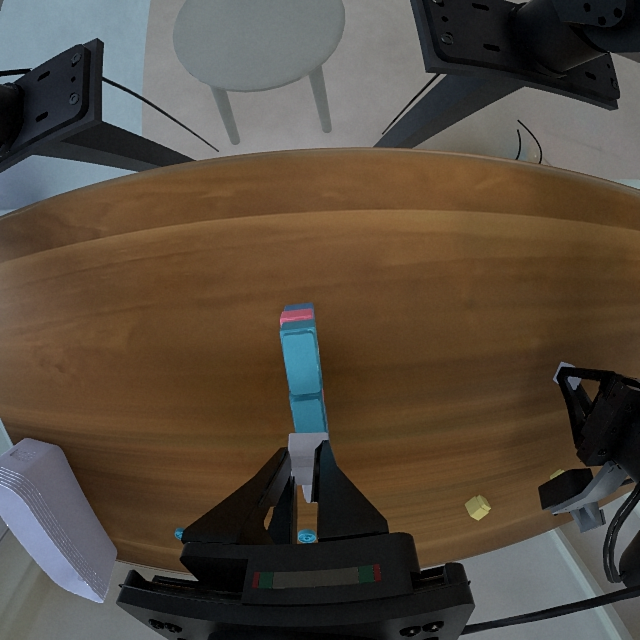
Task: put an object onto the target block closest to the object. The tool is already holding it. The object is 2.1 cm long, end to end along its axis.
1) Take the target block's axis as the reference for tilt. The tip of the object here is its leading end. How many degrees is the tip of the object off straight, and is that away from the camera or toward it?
12°, toward the camera
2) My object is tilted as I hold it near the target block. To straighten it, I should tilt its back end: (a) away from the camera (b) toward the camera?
b
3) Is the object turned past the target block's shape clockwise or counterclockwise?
clockwise
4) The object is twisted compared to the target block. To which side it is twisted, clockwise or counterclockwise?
Clockwise
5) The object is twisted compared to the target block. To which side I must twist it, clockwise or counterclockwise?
Counterclockwise
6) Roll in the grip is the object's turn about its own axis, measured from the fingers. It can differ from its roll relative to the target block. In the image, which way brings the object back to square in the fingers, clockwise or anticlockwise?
anticlockwise
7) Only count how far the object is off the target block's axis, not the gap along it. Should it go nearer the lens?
No
